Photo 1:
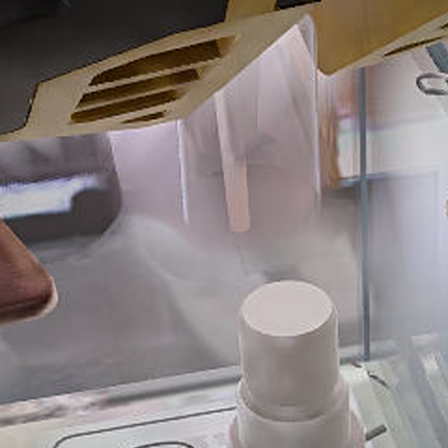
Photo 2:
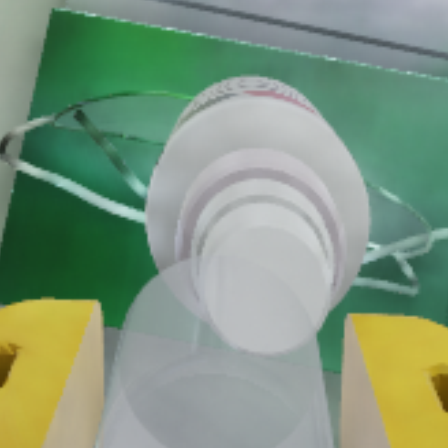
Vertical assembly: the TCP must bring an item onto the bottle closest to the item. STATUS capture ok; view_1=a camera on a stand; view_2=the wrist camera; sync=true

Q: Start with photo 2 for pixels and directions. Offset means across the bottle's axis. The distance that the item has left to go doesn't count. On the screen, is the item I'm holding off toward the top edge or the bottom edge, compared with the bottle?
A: bottom
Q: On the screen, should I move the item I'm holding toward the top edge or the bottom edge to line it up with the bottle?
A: top
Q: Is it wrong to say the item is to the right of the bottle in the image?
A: Yes
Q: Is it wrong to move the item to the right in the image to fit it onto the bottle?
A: No
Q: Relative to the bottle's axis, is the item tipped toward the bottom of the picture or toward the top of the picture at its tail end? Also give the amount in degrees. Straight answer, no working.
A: 4° down
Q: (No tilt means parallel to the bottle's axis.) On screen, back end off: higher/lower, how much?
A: Lower, 4°
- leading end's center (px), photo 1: (251, 204)
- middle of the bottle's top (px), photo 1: (286, 307)
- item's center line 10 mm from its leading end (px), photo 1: (248, 135)
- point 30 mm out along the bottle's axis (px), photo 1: (273, 102)
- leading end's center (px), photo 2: (218, 358)
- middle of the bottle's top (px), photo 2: (265, 289)
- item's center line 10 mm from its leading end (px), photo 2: (216, 402)
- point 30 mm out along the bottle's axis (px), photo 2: (274, 373)
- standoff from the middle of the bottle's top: 18 mm
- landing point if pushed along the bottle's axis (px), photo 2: (220, 309)
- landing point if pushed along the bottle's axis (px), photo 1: (261, 325)
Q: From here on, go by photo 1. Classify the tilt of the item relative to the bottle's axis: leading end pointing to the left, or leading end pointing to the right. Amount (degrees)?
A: 1° left
